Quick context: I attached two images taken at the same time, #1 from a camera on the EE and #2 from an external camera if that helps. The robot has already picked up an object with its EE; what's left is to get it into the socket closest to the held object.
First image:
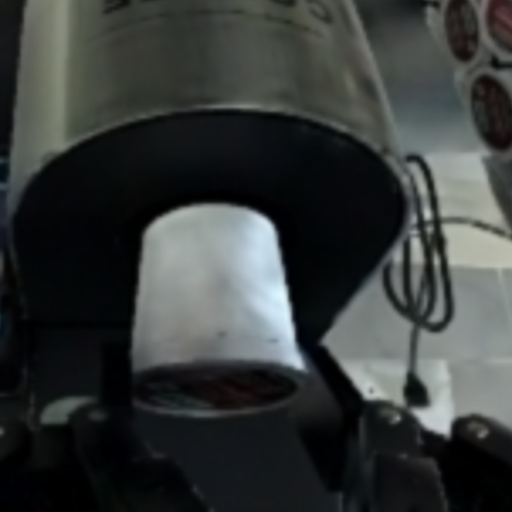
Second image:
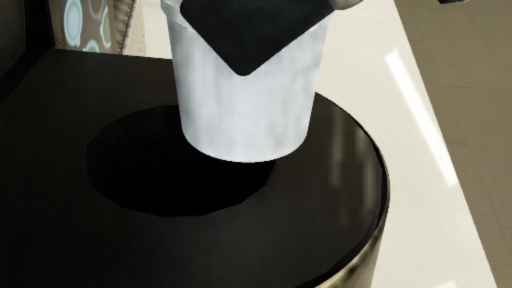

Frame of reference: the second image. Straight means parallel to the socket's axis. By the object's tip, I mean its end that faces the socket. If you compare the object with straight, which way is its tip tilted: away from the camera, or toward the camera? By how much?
Toward the camera, 2 degrees
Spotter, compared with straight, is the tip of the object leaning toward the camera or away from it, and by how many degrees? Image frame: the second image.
Toward the camera, 2°
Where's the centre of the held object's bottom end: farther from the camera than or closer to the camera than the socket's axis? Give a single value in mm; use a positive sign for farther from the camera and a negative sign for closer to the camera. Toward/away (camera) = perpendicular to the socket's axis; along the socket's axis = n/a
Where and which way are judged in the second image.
0.7
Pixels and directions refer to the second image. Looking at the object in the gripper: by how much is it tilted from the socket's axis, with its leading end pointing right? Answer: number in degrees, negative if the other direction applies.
1
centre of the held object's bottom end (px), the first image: (208, 233)
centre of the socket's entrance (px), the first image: (207, 241)
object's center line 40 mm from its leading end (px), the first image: (214, 372)
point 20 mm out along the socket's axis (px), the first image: (212, 301)
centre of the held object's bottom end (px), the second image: (244, 131)
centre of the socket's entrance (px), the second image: (181, 154)
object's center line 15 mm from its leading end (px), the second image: (245, 85)
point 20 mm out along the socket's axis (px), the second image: (179, 95)
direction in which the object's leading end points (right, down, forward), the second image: [-0.03, 0.84, 0.55]
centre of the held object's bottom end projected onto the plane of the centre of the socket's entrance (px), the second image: (243, 153)
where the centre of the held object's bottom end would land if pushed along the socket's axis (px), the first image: (206, 209)
